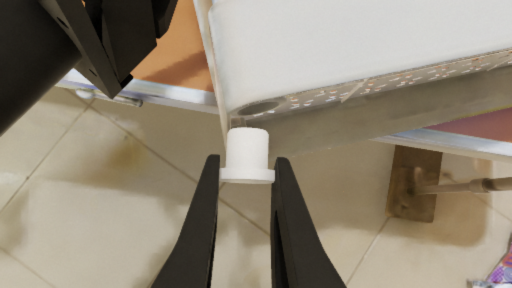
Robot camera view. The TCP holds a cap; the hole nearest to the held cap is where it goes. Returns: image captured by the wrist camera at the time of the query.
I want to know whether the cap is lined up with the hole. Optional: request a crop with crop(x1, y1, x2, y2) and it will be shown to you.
crop(170, 90, 290, 210)
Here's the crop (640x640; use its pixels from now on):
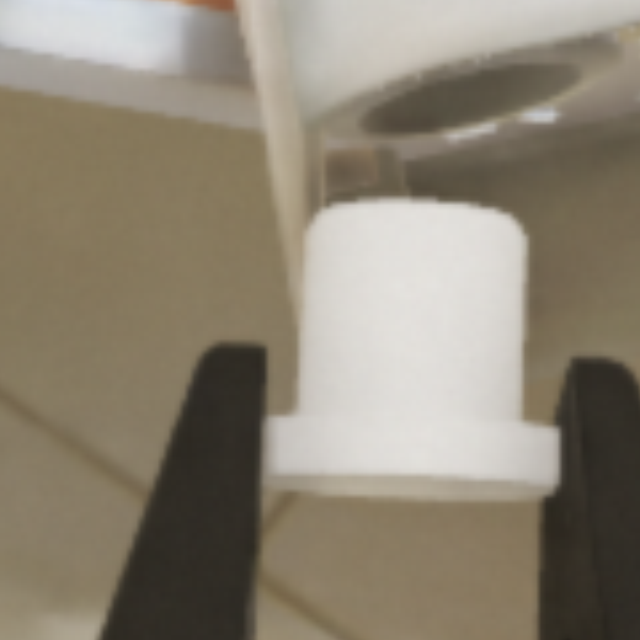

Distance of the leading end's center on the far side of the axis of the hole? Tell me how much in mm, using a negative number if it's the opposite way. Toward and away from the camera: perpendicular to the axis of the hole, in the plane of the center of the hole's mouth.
-0.4

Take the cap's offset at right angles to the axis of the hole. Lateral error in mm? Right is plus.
-4.7 mm

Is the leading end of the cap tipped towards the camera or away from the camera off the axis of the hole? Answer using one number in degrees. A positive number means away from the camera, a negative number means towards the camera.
2

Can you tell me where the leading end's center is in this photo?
(416, 219)

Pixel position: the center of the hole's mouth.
(470, 98)

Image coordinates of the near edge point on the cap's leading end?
(410, 198)

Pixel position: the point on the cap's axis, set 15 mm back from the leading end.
(407, 472)

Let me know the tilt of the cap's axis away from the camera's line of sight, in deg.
79 deg

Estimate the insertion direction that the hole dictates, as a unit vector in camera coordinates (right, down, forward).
[-0.22, -0.97, 0.13]

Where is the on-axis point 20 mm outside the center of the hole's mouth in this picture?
(546, 424)

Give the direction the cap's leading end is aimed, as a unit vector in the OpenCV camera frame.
[0.04, -0.99, 0.15]

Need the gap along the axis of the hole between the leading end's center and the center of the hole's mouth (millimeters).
6.5 mm

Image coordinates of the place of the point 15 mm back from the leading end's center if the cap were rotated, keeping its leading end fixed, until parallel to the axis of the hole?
(473, 466)

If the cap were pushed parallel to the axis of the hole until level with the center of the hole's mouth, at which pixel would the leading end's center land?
(392, 114)
